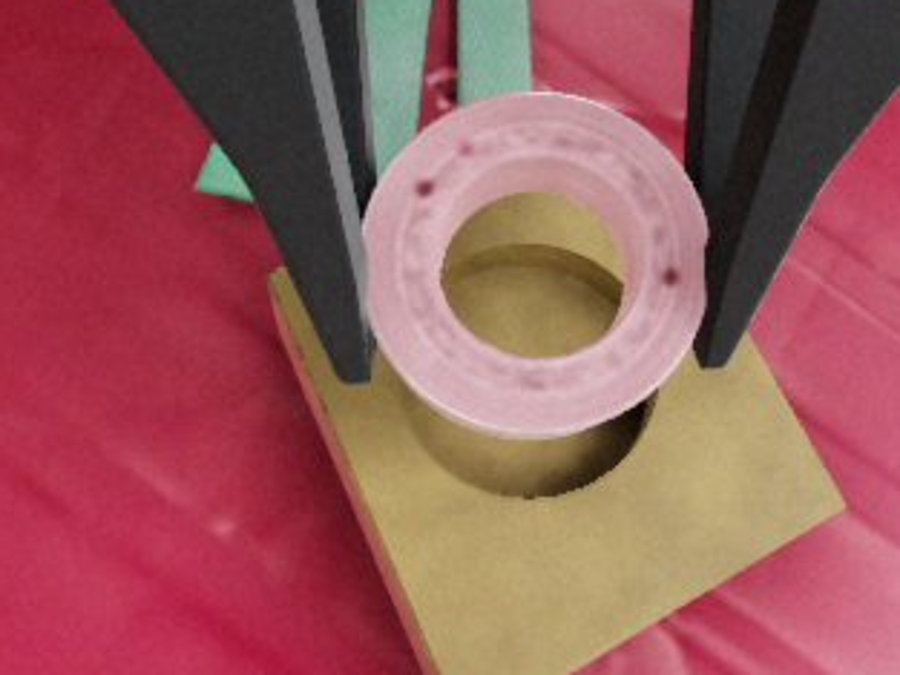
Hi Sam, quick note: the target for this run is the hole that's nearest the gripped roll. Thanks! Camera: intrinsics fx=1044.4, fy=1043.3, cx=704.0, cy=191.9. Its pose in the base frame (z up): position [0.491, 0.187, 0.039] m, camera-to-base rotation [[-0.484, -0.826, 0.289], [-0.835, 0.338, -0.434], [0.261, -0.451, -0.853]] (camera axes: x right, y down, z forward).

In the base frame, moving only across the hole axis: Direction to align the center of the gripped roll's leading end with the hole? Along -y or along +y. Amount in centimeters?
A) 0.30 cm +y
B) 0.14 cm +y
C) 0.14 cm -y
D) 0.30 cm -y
D
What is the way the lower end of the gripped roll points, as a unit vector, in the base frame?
[0.16, -0.15, -0.98]
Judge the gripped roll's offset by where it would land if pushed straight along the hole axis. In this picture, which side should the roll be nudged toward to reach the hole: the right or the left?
It should be nudged toward the right.
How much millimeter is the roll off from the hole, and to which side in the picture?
3.7 mm to the left
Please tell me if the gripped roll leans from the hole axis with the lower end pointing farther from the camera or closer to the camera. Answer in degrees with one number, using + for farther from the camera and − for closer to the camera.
13
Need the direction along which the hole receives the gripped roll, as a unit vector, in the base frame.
[0.00, 0.00, -1.00]
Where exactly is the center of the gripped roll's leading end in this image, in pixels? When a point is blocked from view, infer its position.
x=533, y=280
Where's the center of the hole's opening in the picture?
x=531, y=363
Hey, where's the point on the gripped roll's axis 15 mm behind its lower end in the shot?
x=540, y=257
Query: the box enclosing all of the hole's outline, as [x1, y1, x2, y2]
[394, 244, 659, 497]
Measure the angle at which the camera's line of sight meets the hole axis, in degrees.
19°
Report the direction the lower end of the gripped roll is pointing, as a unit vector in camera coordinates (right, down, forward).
[-0.21, 0.26, 0.94]
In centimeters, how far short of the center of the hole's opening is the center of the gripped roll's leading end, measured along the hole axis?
3.35 cm
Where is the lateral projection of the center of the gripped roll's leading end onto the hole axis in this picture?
x=561, y=285
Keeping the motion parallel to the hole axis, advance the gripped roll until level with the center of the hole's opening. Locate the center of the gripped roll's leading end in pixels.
x=508, y=359
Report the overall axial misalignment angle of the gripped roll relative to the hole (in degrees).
13°
